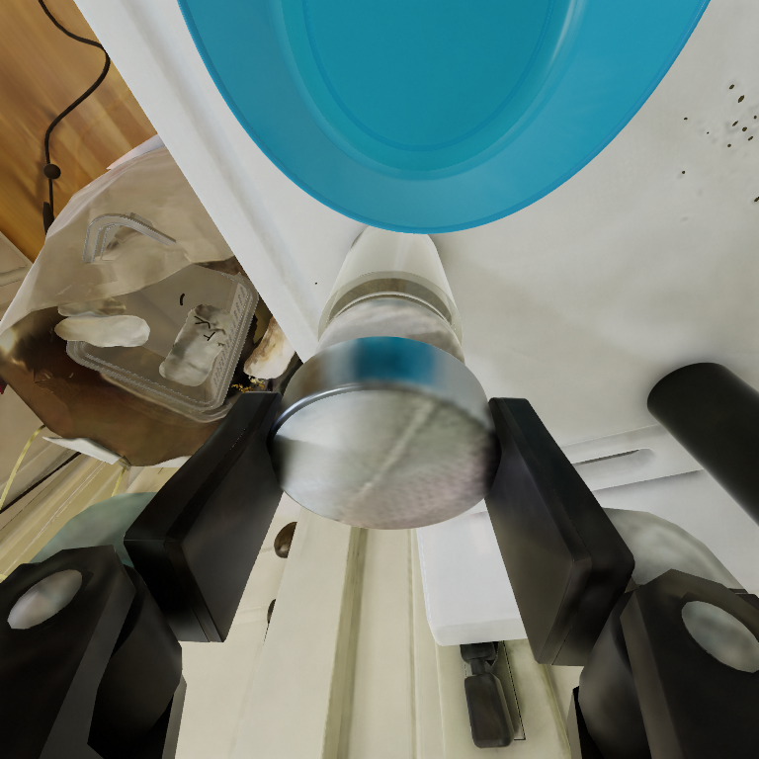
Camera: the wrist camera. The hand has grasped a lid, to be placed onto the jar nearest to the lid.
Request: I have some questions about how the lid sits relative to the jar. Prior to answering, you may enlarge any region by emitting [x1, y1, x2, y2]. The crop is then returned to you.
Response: [170, 240, 460, 530]
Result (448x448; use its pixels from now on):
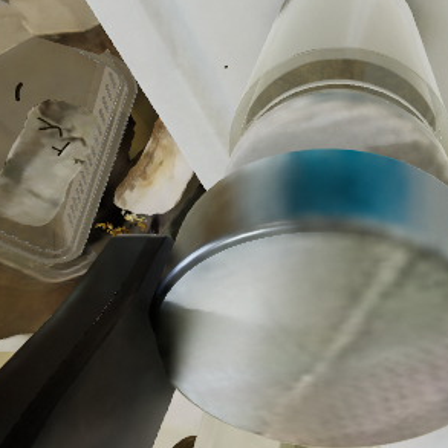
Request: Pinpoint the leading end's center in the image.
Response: [332, 278]
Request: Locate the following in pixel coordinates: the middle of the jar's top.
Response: [337, 217]
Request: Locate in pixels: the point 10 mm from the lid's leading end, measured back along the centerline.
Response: [329, 335]
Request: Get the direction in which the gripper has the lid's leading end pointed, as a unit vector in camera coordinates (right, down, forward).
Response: [0.05, -0.63, 0.77]
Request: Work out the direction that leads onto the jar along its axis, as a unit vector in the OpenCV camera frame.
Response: [0.04, -0.58, 0.81]
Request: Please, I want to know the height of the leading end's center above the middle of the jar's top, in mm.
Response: 12.7
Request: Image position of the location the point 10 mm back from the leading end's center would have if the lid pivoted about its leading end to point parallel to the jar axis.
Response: [329, 331]
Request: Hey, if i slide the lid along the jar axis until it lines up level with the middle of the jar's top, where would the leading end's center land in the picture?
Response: [334, 226]
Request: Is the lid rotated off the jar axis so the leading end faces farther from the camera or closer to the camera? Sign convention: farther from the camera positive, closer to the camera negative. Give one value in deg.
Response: -4
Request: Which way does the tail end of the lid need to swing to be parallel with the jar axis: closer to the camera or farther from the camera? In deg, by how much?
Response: 4 degrees closer
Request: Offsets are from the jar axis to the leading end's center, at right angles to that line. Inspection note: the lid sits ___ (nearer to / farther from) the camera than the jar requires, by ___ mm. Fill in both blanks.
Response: Farther from, 1.8 mm
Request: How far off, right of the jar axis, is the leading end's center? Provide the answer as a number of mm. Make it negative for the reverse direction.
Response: -0.4
